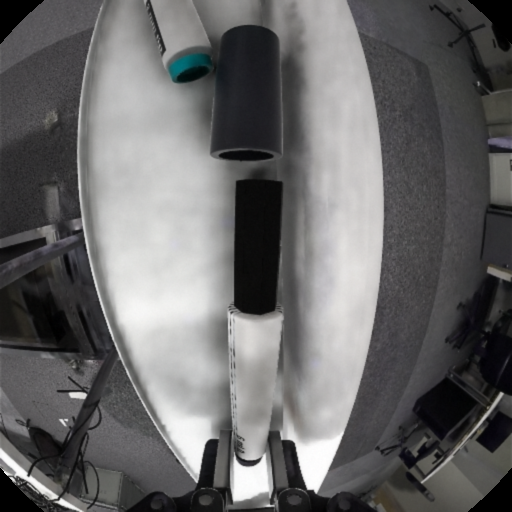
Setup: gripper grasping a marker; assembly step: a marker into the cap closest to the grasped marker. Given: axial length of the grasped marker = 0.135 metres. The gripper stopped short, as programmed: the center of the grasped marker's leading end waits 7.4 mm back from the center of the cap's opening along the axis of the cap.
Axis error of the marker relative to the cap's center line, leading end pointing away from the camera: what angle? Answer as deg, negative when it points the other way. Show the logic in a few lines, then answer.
If it were straight, the marker would be seen about 85° from end-on
It's seen about 85° from end-on
Its rear end leans 85 - 85 = 0°
=> 0
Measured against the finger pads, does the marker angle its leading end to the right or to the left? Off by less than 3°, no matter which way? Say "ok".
ok
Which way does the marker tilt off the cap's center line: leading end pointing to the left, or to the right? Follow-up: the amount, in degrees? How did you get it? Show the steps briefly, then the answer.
Leading end at (260, 181)
50 mm back along its center line: (254, 337)
If it were straight, that would be at (256, 336)
The difference has a component of 2.1 px to the left
At about 2.94 px/mm, that's 2.1 / 2.94 = 0.7 mm
Its rear end leans asin(0.7 / 50) = 1° that way, so its leading end points to the right
=> right, 1°
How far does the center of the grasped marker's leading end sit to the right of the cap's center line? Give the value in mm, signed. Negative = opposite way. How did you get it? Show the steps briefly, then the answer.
Leading end at (260, 181), cap at (246, 154)
Gap along the axis ≈ 7.4 mm
Pushed straight in, it lands at (260, 156)
Its miss has a component of 14.4 px to the right
Scale that way ≈ 3.58 px/mm
Offset = 14.4 / 3.58 = 4.0 mm
=> 4.0
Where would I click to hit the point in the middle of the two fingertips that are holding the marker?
(250, 439)
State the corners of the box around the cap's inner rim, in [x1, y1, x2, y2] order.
[218, 148, 274, 159]
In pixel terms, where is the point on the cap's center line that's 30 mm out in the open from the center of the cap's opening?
(244, 260)
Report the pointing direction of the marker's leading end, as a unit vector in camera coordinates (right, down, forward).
[0.03, -0.97, -0.23]
